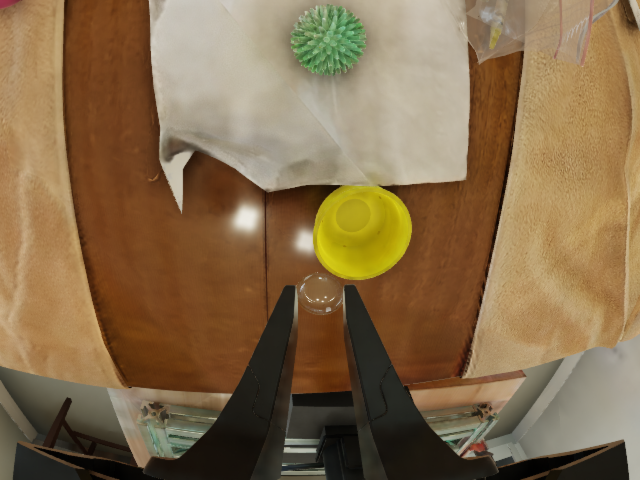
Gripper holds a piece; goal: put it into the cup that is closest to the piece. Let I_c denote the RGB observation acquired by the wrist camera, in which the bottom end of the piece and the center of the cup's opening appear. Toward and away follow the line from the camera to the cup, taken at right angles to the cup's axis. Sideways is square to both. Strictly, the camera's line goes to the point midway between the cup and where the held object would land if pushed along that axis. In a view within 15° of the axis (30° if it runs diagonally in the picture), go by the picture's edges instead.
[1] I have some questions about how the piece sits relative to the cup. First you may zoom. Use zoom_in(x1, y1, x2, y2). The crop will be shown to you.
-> zoom_in(170, 40, 470, 340)
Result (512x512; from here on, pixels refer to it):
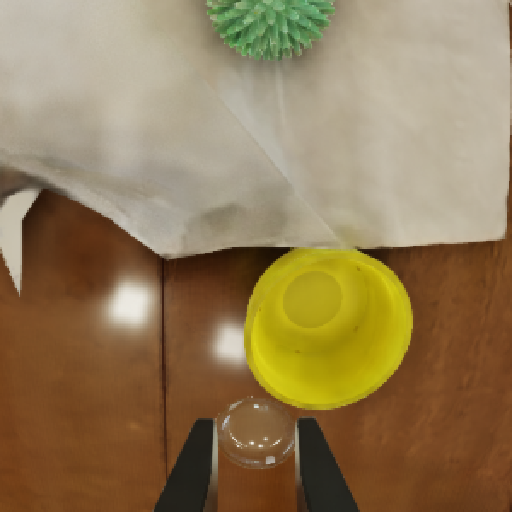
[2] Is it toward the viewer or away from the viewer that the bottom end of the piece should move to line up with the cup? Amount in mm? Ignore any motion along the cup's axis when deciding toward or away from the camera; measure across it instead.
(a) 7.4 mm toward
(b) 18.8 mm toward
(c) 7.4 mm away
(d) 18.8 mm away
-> d
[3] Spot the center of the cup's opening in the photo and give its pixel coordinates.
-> (331,336)
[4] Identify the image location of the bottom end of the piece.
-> (256,426)
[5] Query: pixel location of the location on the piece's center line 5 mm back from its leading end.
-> (257,439)
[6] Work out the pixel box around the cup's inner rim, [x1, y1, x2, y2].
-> [251, 260, 406, 404]
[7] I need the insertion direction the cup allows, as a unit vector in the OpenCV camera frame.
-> [-0.11, -0.43, 0.90]
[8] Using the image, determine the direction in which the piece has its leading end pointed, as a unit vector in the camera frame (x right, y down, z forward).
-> [-0.05, -0.43, 0.90]
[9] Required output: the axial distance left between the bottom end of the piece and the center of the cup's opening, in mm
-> 63.0
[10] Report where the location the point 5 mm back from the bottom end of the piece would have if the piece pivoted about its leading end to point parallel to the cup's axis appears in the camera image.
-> (258,439)
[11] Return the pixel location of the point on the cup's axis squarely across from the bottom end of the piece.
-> (388,444)
